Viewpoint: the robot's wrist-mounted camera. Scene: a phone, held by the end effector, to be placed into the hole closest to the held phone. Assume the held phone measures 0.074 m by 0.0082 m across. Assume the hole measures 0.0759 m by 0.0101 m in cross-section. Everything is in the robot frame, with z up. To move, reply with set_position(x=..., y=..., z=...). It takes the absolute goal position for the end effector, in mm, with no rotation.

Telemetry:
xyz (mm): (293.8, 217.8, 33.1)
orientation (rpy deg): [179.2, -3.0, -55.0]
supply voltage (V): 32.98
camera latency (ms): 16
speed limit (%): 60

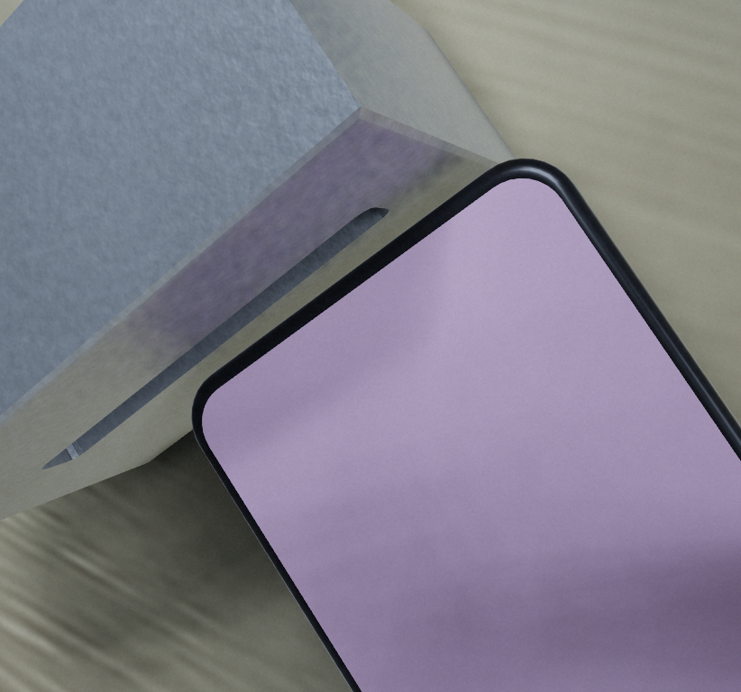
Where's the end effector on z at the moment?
33.1 mm
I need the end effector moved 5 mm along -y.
set_position(x=293.8, y=212.8, z=33.1)
